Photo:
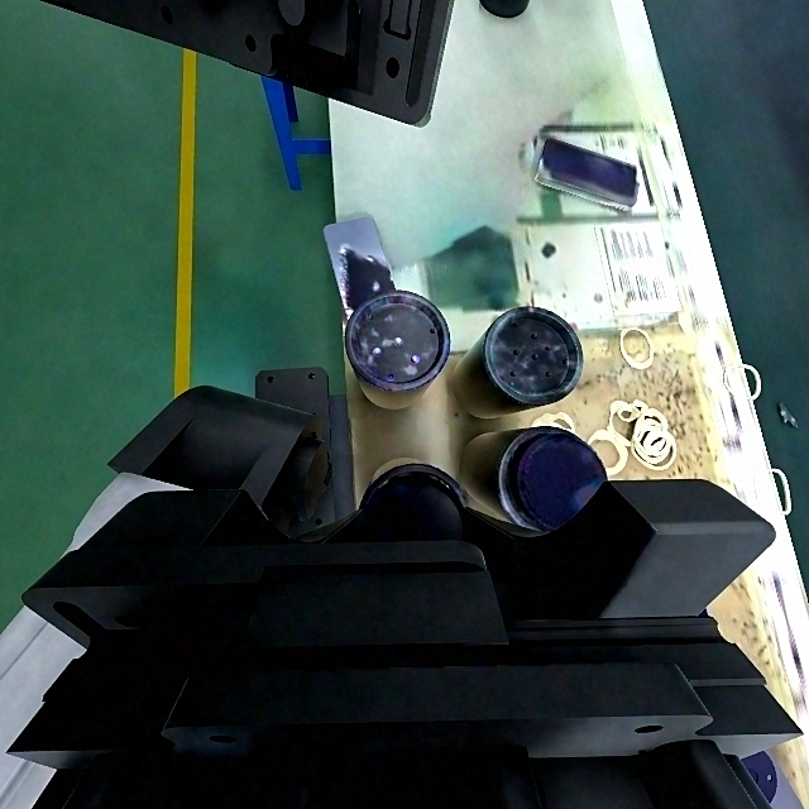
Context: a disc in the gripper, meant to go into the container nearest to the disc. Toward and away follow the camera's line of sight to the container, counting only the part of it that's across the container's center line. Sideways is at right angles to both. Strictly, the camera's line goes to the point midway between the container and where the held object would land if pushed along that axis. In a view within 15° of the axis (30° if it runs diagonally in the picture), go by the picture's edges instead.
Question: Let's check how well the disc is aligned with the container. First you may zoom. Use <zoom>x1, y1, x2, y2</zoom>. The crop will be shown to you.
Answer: <zoom>320, 410, 520, 610</zoom>
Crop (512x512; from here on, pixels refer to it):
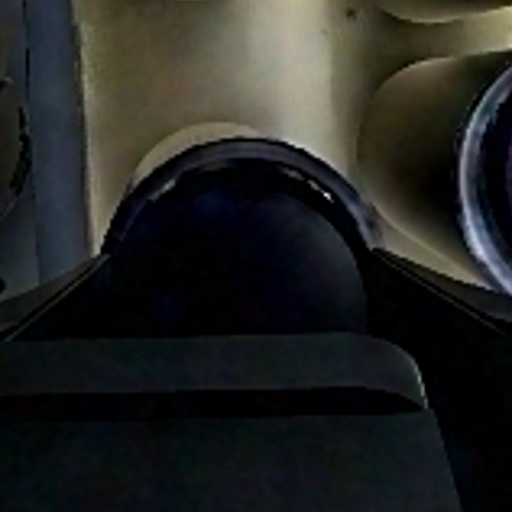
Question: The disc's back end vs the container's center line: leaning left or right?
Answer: Left
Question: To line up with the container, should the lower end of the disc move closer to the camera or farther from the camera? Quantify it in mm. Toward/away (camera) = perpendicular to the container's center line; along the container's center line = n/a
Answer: Farther, 2.8 mm
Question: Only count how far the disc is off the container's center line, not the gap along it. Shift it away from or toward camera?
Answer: Away
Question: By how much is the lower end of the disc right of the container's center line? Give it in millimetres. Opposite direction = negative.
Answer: -0.7
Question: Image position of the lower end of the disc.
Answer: (241, 286)
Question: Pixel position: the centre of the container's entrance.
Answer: (245, 291)
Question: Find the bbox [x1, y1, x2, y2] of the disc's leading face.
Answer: [115, 158, 366, 419]
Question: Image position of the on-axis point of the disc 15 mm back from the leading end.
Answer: (243, 307)
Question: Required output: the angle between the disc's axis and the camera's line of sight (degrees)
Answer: 17 deg
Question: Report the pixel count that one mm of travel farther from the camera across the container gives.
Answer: 4.3
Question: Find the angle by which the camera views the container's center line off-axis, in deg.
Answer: 16 deg
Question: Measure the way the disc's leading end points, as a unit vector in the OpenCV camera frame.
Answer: [0.00, 0.12, 0.99]
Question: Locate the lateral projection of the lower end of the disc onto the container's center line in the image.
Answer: (248, 296)
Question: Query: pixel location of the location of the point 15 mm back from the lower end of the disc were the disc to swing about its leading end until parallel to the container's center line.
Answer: (248, 305)
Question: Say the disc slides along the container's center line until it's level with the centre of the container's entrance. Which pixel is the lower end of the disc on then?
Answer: (239, 280)
